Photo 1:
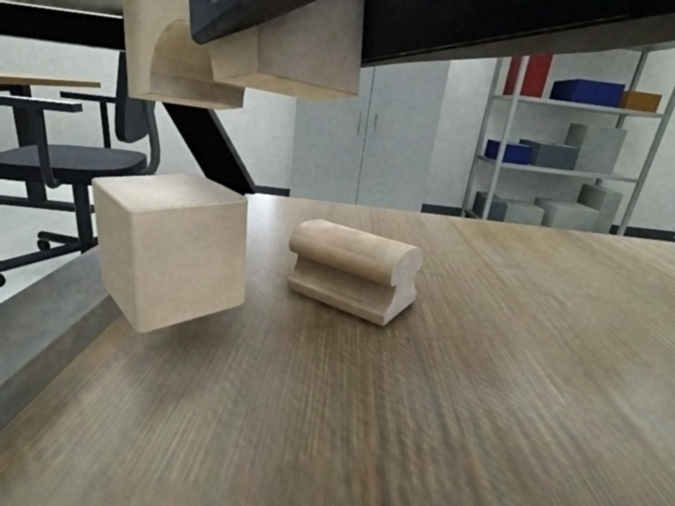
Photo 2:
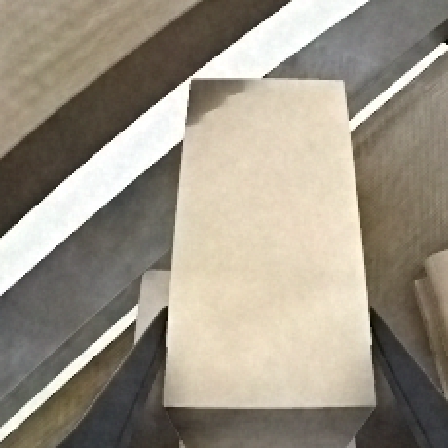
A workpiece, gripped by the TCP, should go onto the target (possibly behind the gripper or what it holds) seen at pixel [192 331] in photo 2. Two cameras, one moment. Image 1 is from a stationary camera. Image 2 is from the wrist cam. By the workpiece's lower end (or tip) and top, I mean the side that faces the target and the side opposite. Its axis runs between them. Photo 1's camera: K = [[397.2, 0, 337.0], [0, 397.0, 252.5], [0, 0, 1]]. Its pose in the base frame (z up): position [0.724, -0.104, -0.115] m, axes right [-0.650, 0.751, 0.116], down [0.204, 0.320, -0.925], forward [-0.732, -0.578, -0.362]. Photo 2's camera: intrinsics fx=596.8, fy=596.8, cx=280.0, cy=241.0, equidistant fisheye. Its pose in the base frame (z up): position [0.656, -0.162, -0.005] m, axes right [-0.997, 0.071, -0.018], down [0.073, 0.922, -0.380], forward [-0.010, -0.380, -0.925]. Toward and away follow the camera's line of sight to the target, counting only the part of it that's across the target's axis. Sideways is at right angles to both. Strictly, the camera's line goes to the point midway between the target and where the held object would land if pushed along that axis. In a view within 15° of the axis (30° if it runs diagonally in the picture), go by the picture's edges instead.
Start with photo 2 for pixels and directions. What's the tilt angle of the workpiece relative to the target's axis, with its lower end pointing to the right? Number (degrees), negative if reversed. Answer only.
-6
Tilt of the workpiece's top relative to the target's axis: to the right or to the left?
Right
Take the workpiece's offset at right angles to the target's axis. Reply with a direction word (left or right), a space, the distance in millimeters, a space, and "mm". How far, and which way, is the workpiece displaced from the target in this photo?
right 17.3 mm
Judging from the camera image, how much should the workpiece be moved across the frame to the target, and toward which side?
17.3 mm toward the left
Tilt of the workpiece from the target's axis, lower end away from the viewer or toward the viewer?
Toward
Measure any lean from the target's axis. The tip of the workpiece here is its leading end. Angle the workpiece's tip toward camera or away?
away
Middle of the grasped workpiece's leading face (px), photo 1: [232, 97]
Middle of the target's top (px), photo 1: [170, 188]
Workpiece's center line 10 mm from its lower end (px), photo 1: [232, 55]
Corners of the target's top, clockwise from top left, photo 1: [87, 176], [198, 173], [254, 199], [128, 210]
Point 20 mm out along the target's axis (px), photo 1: [167, 101]
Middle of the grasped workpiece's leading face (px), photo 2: [264, 295]
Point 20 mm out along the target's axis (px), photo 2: [177, 307]
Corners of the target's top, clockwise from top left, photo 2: [141, 267], [256, 271], [249, 399], [127, 391]
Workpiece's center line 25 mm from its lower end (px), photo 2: [267, 227]
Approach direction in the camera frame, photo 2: [0.02, 0.38, 0.92]
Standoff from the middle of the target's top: 22.3 mm
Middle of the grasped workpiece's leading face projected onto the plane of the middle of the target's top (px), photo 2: [269, 323]
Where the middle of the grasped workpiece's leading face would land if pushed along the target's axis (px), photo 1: [231, 182]
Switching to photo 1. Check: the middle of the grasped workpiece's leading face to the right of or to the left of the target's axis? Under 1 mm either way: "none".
Right
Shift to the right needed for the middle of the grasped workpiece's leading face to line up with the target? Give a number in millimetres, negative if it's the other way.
-15.0
